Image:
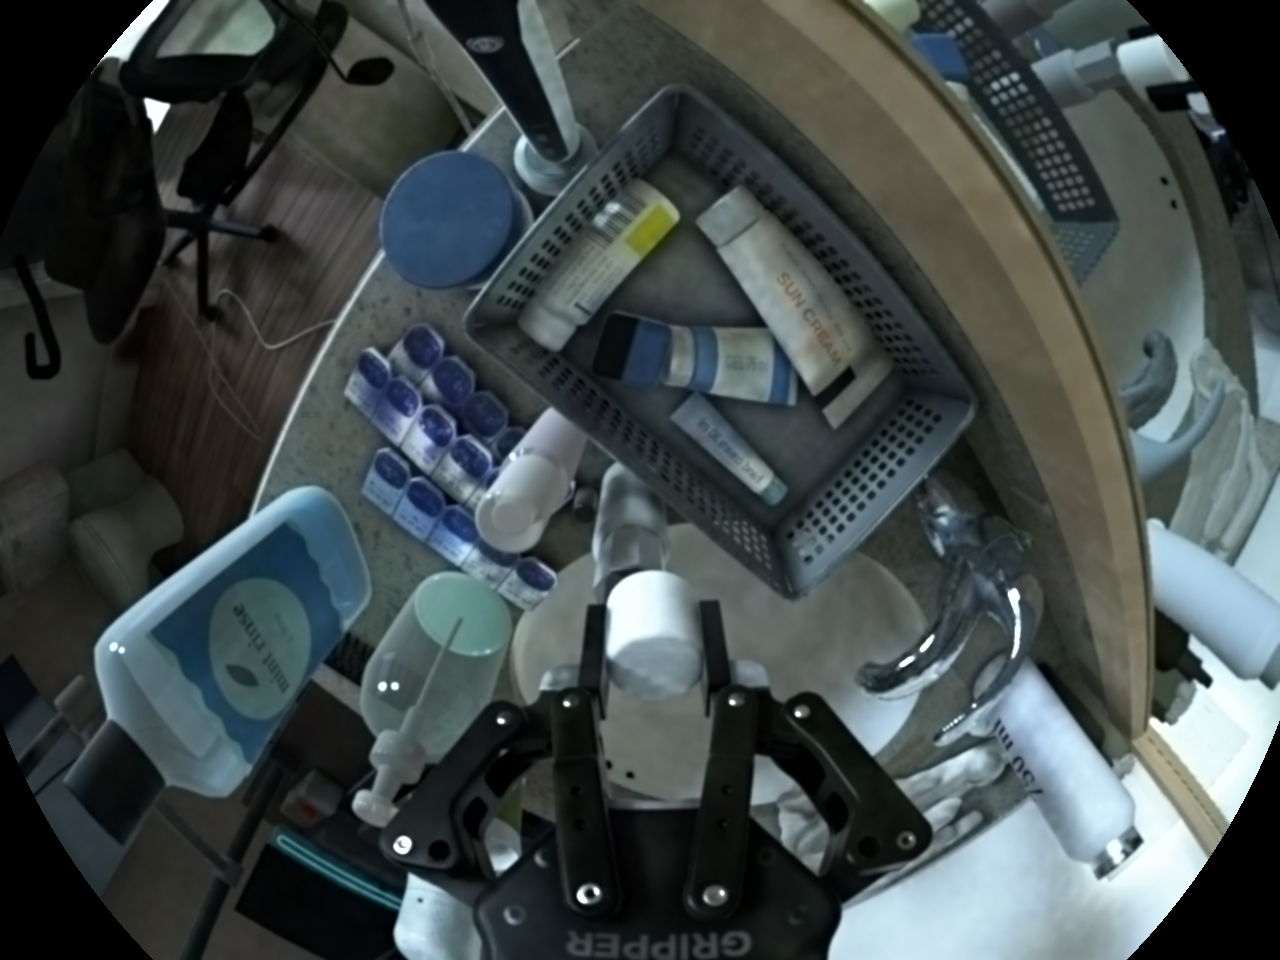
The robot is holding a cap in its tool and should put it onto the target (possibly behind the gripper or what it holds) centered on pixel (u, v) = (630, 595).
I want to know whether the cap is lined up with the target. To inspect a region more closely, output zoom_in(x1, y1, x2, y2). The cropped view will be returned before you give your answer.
zoom_in(580, 530, 760, 710)
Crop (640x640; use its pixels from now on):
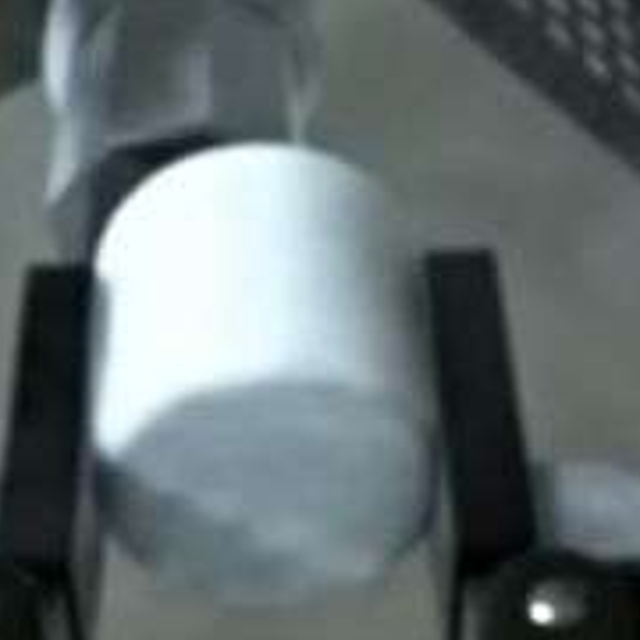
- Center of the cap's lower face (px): (259, 268)
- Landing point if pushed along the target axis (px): (258, 252)
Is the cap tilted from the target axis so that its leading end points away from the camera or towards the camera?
Towards
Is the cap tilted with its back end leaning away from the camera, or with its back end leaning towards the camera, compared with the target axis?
Away
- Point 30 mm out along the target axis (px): (177, 415)
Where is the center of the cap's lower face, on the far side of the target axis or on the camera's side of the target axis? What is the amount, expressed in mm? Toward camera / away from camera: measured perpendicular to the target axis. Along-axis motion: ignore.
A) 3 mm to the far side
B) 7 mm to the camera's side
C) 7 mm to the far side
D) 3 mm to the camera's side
A
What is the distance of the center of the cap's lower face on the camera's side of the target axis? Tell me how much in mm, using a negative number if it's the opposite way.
-3
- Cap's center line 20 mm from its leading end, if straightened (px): (265, 387)
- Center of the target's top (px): (180, 233)
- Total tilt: 3°
